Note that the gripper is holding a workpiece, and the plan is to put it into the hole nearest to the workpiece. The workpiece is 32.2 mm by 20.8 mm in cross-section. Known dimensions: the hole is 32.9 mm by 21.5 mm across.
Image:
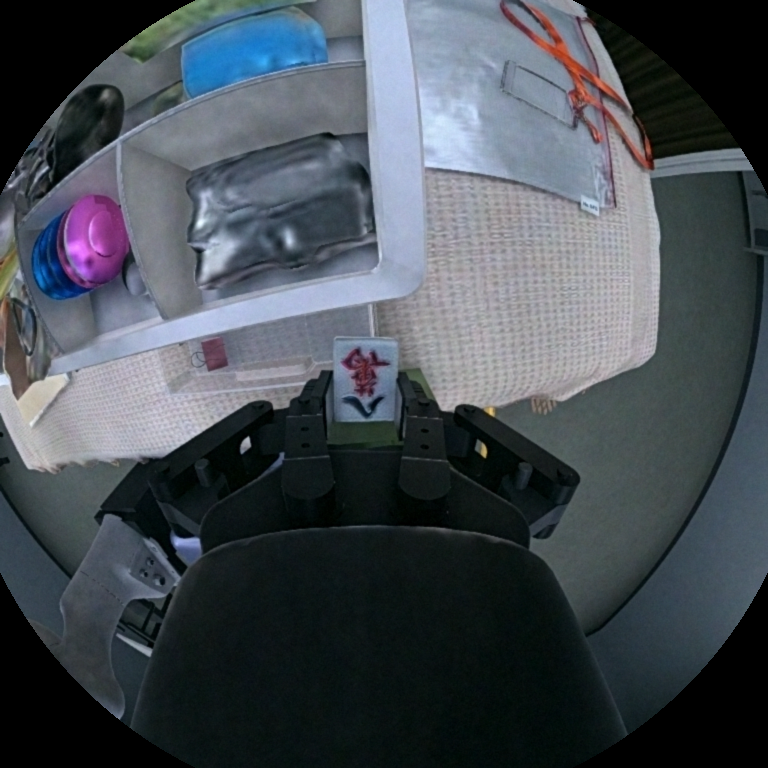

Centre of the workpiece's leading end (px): [363, 416]
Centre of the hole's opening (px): [367, 452]
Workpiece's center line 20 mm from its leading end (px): [364, 380]
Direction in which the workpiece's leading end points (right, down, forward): [-0.03, 0.98, 0.19]
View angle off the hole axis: 54.3 degrees
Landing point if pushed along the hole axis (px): [367, 452]
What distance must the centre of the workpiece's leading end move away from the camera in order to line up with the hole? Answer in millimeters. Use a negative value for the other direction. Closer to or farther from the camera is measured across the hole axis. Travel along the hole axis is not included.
0
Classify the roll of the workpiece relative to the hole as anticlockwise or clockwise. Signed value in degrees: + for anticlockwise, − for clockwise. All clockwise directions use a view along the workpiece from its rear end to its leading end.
7.5
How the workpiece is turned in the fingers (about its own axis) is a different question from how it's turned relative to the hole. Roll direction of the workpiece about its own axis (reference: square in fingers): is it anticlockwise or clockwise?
Anticlockwise
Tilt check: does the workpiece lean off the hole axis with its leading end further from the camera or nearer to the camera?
Nearer
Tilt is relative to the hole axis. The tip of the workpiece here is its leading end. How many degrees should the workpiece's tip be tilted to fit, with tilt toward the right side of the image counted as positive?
7.5°
